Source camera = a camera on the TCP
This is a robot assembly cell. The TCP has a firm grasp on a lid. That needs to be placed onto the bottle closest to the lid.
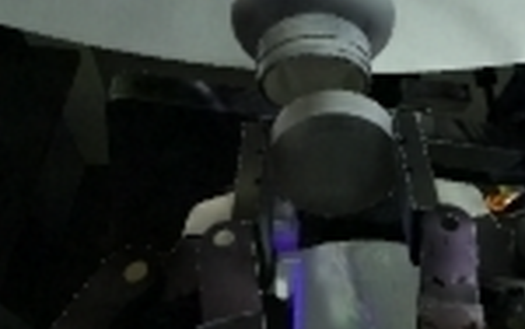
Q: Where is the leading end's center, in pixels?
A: [333, 143]

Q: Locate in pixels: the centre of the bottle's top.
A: [314, 87]

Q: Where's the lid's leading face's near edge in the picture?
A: [332, 89]

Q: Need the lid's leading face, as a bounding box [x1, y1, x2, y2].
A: [269, 89, 396, 191]

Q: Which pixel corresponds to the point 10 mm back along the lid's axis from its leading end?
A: [334, 164]

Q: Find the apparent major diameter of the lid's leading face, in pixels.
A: 127 px

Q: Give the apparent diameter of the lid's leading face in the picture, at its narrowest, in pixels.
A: 101 px

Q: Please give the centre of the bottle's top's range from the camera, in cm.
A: 16.8 cm

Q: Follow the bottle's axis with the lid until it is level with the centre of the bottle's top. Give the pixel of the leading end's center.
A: [332, 108]

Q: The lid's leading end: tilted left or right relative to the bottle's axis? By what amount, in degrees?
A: 0 deg

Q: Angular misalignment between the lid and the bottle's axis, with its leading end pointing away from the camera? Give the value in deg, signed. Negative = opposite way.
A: 22

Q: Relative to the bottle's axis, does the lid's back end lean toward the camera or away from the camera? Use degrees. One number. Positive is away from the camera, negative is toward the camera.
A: -22

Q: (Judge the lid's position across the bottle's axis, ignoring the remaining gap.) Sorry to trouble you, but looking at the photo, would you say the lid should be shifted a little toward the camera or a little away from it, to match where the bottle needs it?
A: toward

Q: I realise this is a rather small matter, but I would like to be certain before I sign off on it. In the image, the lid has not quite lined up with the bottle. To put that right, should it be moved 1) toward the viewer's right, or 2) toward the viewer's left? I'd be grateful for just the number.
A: 2

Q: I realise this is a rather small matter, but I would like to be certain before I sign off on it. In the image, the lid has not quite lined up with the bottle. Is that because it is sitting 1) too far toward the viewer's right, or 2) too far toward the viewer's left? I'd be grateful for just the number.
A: 1
